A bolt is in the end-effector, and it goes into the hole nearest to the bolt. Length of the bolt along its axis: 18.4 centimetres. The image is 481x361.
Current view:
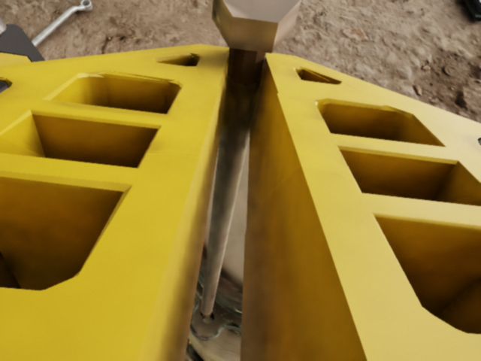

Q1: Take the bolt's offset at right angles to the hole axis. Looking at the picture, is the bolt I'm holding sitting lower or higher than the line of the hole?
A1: lower
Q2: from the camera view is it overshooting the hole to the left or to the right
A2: to the left
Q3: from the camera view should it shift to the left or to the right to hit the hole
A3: to the right
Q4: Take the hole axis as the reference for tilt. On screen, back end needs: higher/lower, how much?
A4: Higher, 2.5°
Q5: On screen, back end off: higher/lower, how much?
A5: Lower, 2.5°
